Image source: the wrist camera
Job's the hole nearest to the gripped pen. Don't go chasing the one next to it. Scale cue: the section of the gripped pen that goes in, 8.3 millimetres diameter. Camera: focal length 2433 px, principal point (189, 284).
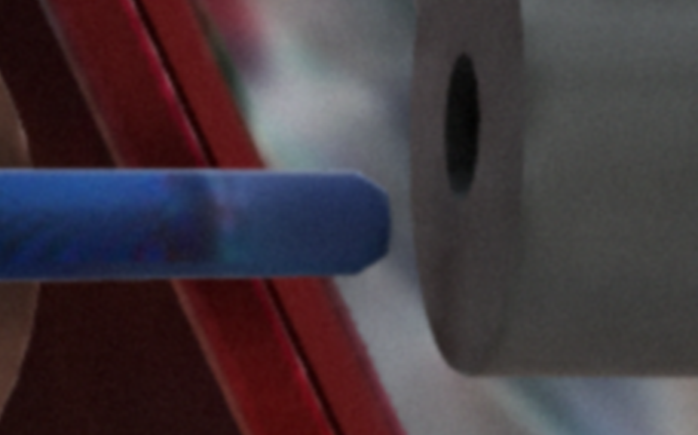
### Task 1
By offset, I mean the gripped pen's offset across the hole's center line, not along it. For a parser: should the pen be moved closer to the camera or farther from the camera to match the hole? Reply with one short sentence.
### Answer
It should be moved closer to the camera.

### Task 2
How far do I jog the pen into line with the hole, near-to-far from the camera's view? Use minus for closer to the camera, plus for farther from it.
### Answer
-5.3 mm

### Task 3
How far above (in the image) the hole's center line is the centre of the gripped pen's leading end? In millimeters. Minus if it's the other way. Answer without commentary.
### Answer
-7.2

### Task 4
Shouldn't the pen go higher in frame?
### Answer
Yes

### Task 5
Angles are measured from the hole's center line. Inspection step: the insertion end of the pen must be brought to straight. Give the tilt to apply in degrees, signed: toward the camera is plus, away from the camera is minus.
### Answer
-5°

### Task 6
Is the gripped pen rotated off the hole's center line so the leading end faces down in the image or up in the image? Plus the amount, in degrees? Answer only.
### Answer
1 degree up
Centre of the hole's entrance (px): (461, 127)
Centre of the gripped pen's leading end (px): (386, 223)
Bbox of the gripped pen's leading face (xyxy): [380, 177, 392, 268]
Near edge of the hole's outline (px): (479, 125)
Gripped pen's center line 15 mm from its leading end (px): (187, 224)
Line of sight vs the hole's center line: 77 degrees
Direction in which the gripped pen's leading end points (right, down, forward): [1.00, -0.01, 0.04]
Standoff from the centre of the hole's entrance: 4.4 mm
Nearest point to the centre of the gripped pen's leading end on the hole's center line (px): (402, 126)
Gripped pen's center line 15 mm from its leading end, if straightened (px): (189, 221)
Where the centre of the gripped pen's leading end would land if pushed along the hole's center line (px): (443, 223)
